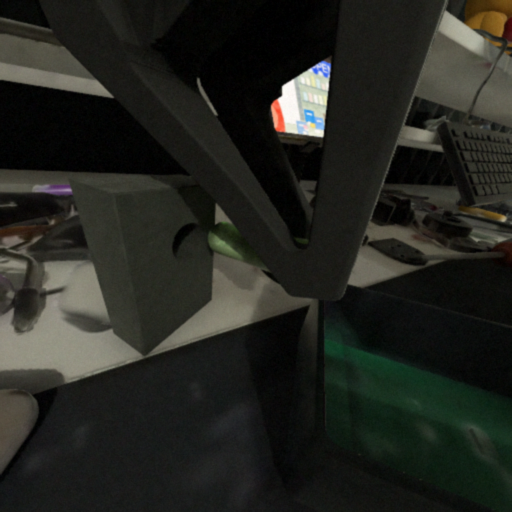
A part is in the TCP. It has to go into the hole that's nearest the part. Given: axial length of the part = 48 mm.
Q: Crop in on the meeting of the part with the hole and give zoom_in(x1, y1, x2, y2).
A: zoom_in(150, 170, 280, 300)
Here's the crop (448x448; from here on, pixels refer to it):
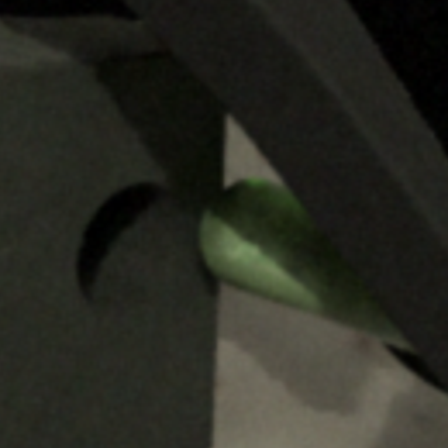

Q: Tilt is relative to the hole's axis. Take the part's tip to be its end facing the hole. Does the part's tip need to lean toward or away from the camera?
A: It needs to lean toward the camera.

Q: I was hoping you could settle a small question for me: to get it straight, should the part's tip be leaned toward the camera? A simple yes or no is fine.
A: Yes
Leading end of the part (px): (234, 227)
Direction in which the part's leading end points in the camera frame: [-0.75, -0.25, 0.61]

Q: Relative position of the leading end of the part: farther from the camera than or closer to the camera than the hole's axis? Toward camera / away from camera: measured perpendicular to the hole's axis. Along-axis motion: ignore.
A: Farther

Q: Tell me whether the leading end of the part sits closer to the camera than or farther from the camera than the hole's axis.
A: Farther
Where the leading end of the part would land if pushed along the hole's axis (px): (202, 216)
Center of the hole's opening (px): (136, 248)
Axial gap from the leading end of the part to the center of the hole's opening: 5.1 mm
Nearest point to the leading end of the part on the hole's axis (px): (171, 262)
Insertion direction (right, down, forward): [-0.88, -0.33, 0.35]
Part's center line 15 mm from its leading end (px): (319, 252)
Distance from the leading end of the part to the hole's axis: 11.5 mm
